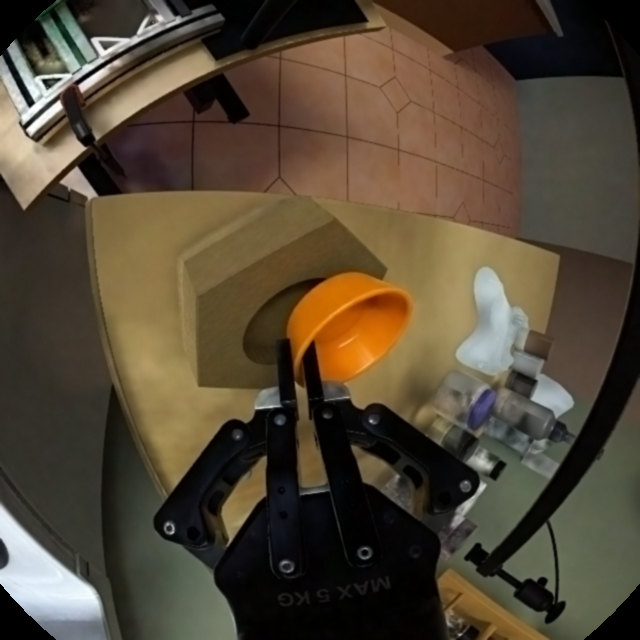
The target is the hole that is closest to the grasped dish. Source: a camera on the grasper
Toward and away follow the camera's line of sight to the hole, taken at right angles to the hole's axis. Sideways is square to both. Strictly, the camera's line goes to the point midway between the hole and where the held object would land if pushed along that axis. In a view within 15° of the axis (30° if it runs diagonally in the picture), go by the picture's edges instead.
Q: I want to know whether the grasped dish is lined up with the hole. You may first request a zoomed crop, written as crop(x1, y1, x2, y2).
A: crop(210, 150, 500, 440)
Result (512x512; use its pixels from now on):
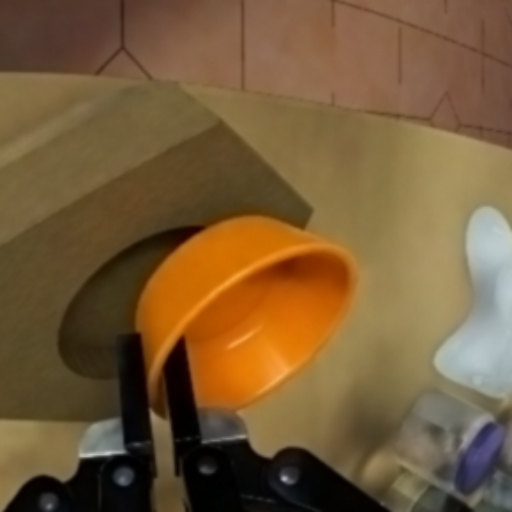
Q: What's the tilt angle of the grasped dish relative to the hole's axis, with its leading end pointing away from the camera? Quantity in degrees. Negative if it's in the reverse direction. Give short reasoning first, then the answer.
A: If it were straight, the grasped dish would be seen about 59° from end-on
It's seen about 56° from end-on
Its rear end leans 59 - 56 = 3° nearer to the camera, so its leading end points further from the camera
Final answer: 3
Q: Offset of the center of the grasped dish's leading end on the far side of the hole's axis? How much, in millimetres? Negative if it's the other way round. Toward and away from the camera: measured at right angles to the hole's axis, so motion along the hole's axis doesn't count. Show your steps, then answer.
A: Leading end at [215, 287], hole at [154, 310]
Gap along the axis ≈ 10.6 mm
Pushed straight in, it lands at [198, 266]
Its miss has a component of 7.0 px nearer to the camera
Scale that way ≈ 1.57 px/mm
Offset = 7.0 / 1.57 = 4.5 mm
Final answer: -4.5
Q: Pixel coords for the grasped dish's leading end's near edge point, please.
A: [184, 237]
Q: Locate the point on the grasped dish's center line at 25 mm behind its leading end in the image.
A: [257, 340]
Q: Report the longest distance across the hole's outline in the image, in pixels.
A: 207 px
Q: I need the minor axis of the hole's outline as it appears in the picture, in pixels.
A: 115 px
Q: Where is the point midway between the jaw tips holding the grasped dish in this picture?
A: [151, 350]
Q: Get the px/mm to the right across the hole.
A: 2.8
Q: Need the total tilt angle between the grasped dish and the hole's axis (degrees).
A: 4°
